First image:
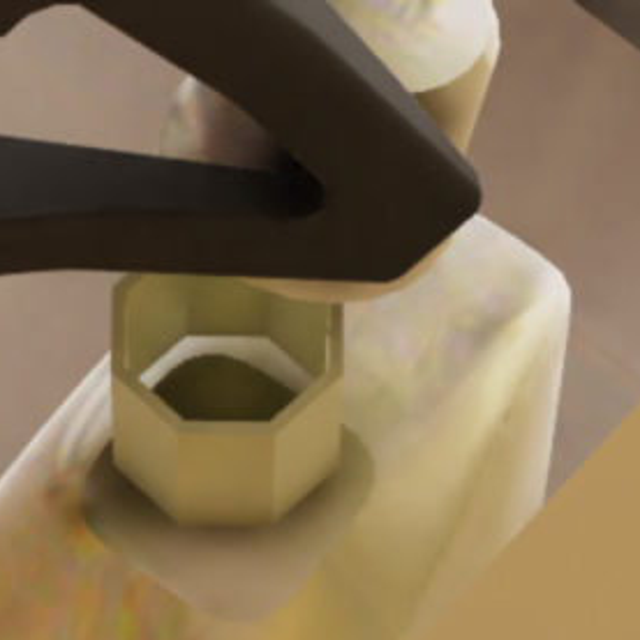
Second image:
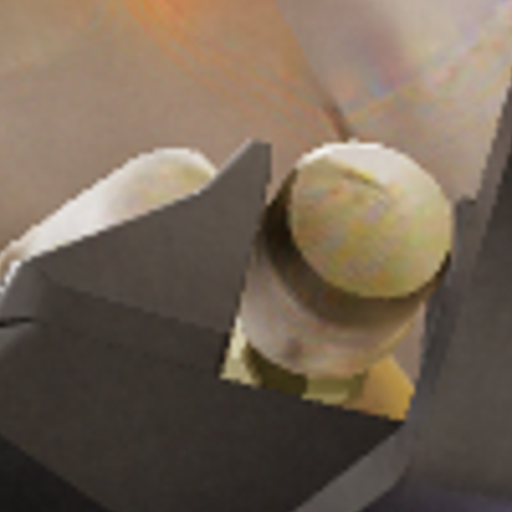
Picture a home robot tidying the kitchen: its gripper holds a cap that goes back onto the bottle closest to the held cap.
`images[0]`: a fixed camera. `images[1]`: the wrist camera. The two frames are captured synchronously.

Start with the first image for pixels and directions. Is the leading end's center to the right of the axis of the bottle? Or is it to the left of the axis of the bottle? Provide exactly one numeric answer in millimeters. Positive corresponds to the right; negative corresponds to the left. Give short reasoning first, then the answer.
Leading end at x=307, y=183, bottle at x=227, y=330
Gap along the axis ≈ 16.5 mm
Pushed straight on, it lands at x=303, y=261
Its miss has a component of 74.0 px to the right
Scale that way ≈ 10.14 px/mm
Offset = 74.0 / 10.14 = 7.3 mm
Answer: 7.3

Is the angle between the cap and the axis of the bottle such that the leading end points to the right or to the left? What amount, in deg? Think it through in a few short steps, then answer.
Leading end at x=307, y=183
20 mm back along its center line: x=354, y=46
If it were straight, that would be at x=311, y=81
The difference has a component of 42.2 px to the right
At about 10.72 px/mm, that's 42.2 / 10.72 = 3.9 mm
Its tail end leans asin(3.9 / 20) = 11° that way, so its leading end points to the left
Answer: 11° left

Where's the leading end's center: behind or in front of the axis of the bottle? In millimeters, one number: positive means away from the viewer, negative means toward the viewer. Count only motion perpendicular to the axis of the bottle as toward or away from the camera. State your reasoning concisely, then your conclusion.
The first image: leading end at x=307, y=183, bottle at x=227, y=330
The second image: leading end at x=321, y=287, bottle at x=309, y=352
Let g be the gap along the axis, d the offset away from the first image's camera, and s the offset to the right in the first image
s ≈ 7.3 mm
In the first image it looks 14.5 mm out along the axis: 0.45 g + 0.89 d - 0.01 s = 14.5
In the second image it looks 2.8 mm out along the axis: 0.4 g - 0.83 d + 0.38 s = 2.8
Solving: g = 16.6 mm, d = 8.0 mm
Answer: 8.0

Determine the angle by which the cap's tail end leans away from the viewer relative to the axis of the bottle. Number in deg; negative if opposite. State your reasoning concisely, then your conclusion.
Leading end at x=307, y=183
20 mm back along its center line: x=354, y=46
If it were straight, that would be at x=311, y=81
The difference has a component of 41.0 px away from the viewer
At about 9.29 px/mm, that's 41.0 / 9.29 = 4.4 mm
Its tail end leans asin(4.4 / 20) = 13° that way, so its leading end points toward the viewer
Answer: 13
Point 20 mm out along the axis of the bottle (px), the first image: x=229, y=236
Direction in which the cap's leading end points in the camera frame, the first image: [-0.29, 0.59, 0.75]
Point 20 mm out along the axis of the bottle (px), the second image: x=363, y=346
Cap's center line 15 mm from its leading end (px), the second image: x=347, y=251
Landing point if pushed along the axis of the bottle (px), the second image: x=280, y=296
